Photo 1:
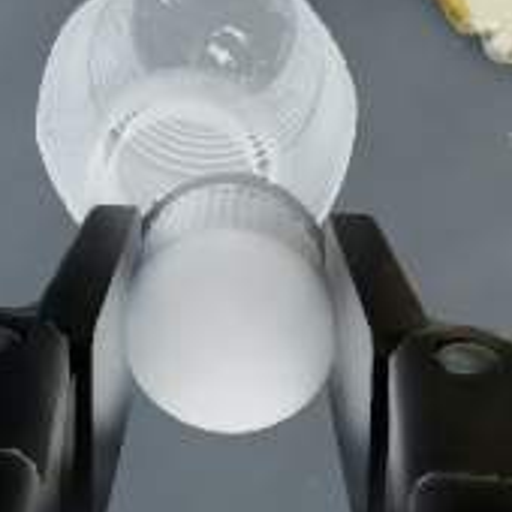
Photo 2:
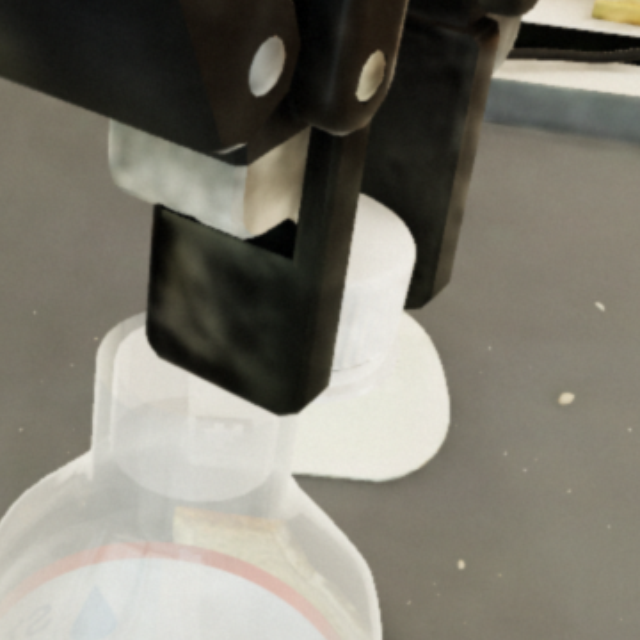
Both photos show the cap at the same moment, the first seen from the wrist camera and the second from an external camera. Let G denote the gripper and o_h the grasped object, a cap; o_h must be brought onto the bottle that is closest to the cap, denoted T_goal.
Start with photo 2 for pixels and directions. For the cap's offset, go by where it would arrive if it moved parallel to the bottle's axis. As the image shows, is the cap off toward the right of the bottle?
Yes

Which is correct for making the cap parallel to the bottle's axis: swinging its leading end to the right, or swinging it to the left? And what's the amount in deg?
right, 2.0 deg

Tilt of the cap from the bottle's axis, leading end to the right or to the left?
left

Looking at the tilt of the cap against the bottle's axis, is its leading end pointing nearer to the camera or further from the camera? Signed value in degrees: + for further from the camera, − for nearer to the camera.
1.1
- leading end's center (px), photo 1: (229, 269)
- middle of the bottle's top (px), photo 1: (180, 196)
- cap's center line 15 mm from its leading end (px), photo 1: (228, 327)
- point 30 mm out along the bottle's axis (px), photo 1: (162, 290)
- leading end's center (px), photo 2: (288, 337)
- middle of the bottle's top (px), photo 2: (201, 365)
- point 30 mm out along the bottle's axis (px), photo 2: (224, 158)
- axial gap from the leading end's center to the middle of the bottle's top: 4.7 mm
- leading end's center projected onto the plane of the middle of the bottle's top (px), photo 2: (284, 366)
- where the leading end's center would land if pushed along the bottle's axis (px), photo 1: (229, 255)
